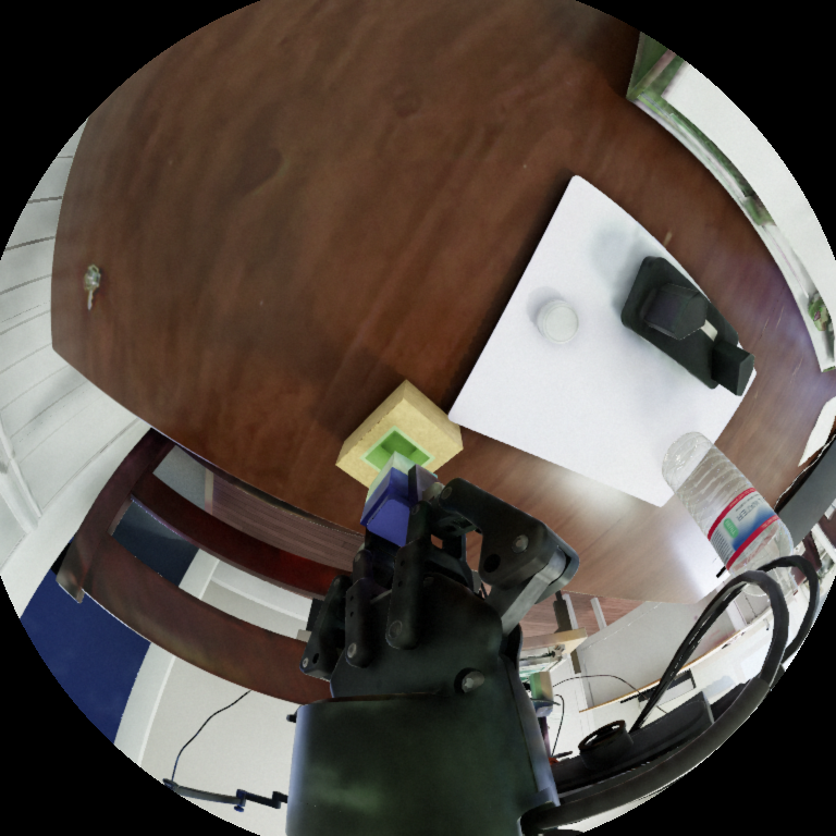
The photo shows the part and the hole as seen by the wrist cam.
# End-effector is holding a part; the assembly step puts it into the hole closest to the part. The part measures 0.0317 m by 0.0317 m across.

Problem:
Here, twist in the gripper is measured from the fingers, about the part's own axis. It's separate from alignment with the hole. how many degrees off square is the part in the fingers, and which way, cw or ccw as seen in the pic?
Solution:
9° ccw
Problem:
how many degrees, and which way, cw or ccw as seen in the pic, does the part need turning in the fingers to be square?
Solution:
9° cw
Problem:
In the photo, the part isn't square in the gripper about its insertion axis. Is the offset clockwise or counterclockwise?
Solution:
Counterclockwise
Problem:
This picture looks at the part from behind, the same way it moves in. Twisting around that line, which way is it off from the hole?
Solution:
Counterclockwise.
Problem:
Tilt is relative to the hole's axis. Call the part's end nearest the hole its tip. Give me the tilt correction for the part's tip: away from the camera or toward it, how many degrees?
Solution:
Toward the camera, 9°
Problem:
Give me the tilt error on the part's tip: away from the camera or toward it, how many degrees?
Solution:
Away from the camera, 9°
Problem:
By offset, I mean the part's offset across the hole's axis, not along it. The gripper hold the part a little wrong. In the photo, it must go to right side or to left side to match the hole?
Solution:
Left side
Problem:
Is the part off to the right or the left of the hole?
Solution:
It's off to the right.
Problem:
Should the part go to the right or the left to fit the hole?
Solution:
It should go to the left.
